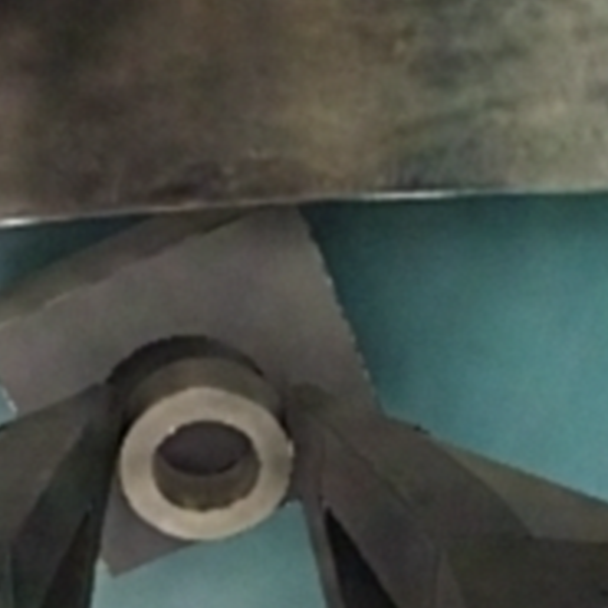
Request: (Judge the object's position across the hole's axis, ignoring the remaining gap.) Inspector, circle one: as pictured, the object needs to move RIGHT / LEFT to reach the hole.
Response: Left

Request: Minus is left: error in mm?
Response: 2.2 mm

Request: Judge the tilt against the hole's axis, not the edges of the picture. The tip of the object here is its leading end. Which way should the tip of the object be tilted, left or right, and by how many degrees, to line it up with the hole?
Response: Left, 5 degrees

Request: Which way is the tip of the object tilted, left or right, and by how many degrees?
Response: Right, 5 degrees
